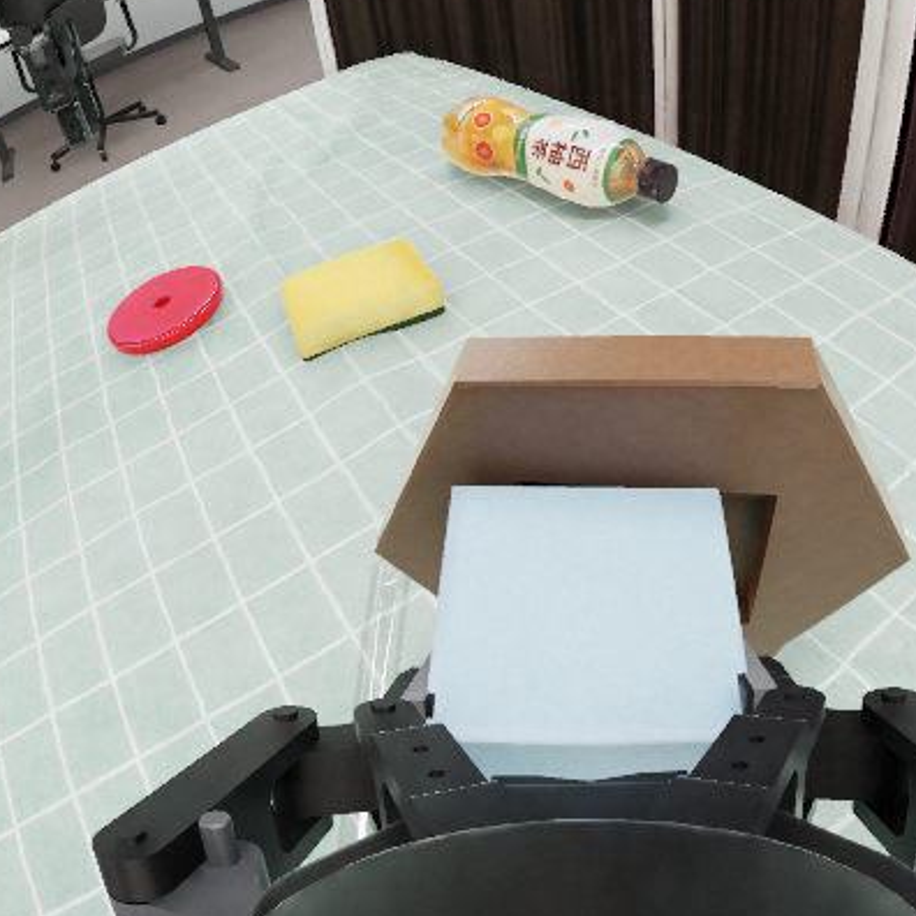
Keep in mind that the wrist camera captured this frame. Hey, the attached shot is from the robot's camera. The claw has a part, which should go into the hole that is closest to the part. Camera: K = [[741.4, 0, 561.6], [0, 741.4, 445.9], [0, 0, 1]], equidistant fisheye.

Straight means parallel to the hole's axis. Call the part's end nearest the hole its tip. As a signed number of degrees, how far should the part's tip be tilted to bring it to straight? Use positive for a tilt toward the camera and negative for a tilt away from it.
+3°
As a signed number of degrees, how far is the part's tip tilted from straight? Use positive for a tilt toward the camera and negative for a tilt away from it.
-3°
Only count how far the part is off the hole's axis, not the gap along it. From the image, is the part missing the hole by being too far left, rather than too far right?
Yes
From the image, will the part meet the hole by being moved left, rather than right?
No
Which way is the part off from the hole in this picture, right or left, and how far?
Left, 16 mm
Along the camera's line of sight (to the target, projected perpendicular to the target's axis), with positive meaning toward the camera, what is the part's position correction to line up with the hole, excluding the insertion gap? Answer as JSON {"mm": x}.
{"mm": -3}
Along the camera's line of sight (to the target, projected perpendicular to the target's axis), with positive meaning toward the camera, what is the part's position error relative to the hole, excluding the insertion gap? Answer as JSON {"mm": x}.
{"mm": 3}
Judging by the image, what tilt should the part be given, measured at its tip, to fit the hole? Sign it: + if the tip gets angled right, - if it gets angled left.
5°
